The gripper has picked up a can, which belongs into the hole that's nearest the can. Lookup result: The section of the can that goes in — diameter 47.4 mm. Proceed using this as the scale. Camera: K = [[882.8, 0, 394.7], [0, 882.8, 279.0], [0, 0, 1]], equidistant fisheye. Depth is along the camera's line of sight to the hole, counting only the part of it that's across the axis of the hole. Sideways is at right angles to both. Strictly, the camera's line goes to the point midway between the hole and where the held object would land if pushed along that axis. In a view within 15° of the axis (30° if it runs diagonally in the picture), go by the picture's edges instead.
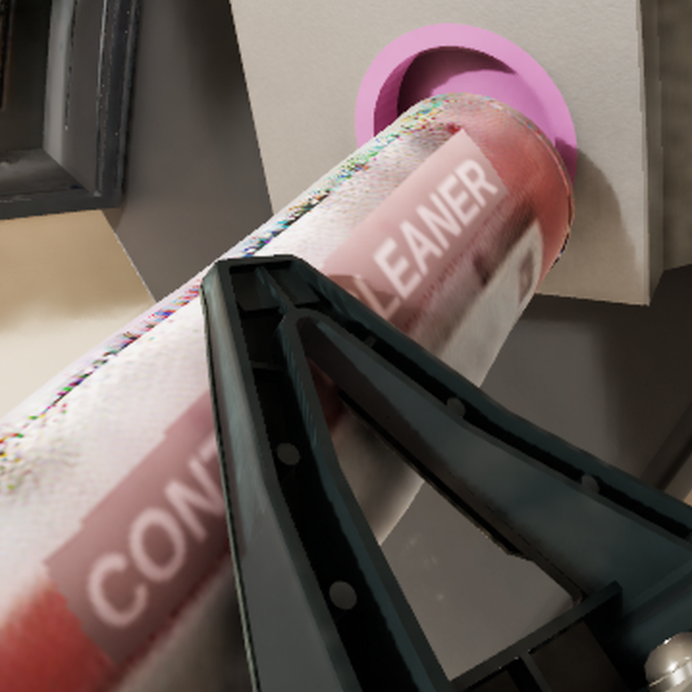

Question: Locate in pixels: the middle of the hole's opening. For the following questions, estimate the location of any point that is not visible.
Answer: (460, 143)
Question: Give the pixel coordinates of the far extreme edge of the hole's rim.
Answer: (403, 201)
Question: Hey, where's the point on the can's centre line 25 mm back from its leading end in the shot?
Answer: (428, 243)
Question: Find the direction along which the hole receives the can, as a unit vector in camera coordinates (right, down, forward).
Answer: [0.44, -0.47, 0.76]
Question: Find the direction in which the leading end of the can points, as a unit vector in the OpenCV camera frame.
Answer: [0.44, -0.47, 0.76]
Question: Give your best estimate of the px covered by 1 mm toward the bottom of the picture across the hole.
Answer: 4.1
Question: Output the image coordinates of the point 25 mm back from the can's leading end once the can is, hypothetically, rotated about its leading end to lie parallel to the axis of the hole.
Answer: (428, 243)
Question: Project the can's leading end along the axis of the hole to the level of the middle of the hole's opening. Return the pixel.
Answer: (505, 161)
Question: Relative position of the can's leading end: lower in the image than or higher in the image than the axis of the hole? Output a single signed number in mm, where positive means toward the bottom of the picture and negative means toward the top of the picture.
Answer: 10.6
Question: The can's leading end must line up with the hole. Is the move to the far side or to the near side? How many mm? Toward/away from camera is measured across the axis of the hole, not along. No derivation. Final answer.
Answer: 5.4 mm to the far side
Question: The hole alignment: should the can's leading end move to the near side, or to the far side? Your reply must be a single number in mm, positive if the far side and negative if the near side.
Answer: 5.4
